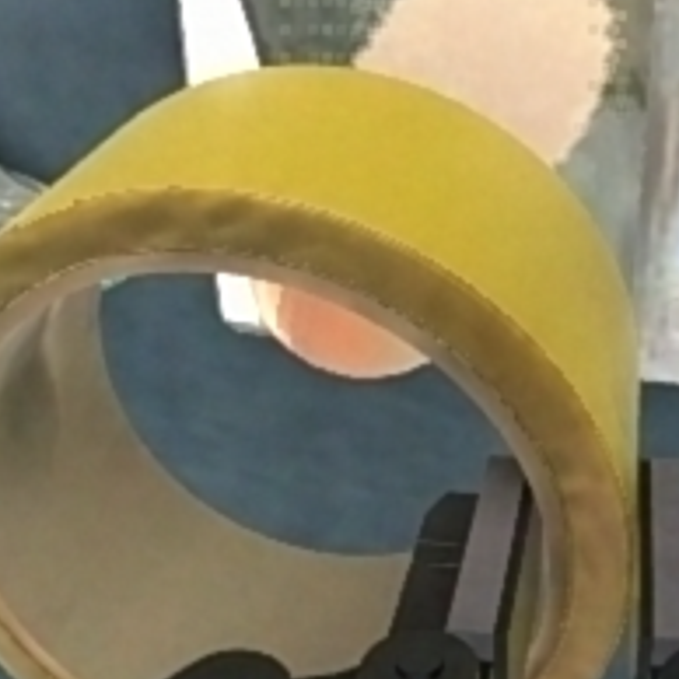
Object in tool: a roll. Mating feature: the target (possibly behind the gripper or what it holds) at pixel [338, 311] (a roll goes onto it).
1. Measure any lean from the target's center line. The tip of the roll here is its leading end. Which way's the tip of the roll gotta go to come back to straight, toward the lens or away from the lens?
Toward
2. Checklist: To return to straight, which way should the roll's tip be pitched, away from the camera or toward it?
The tip should be pitched 13° toward the camera.
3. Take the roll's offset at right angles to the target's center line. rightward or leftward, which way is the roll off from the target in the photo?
rightward
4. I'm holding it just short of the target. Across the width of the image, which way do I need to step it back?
To the left.
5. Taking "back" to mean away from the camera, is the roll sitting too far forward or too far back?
too far forward
